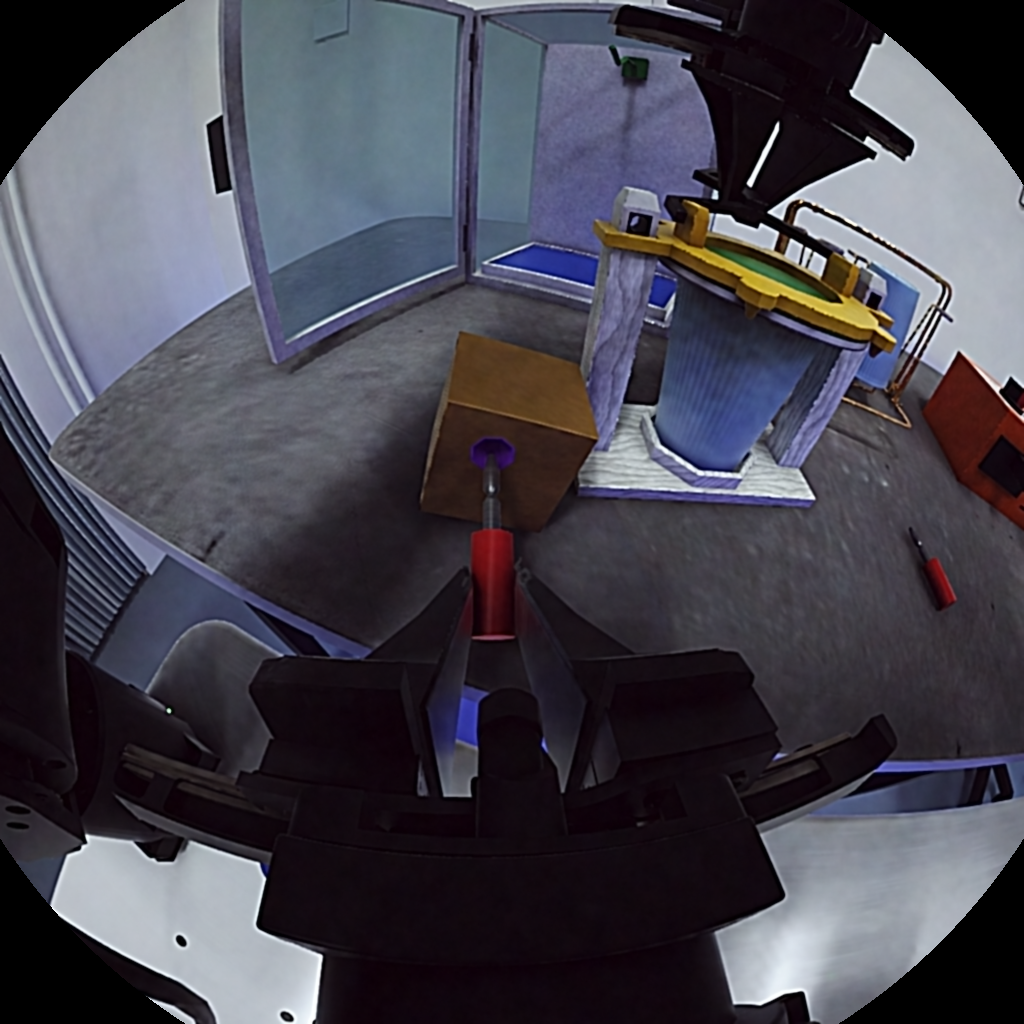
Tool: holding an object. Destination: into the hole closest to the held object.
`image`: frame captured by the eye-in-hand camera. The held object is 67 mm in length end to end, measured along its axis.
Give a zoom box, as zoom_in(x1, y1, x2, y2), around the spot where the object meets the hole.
zoom_in(350, 370, 590, 610)
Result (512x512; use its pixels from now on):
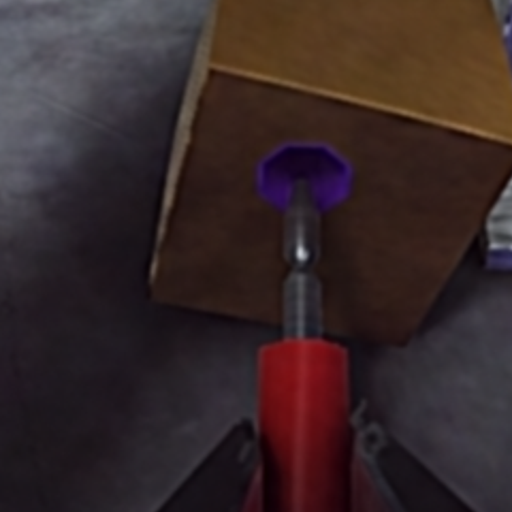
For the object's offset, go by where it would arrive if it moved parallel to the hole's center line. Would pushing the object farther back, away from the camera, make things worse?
No
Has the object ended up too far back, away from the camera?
No
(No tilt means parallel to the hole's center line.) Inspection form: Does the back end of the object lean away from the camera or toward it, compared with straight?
The back end leans 16° away from the camera.
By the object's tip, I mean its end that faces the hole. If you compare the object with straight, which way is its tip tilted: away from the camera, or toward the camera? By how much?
Toward the camera, 16 degrees
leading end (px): (301, 181)
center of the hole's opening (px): (304, 179)
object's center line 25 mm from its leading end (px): (302, 312)
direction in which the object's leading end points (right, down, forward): [-0.03, -0.92, 0.39]
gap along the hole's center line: 2 mm
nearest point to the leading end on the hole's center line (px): (303, 188)
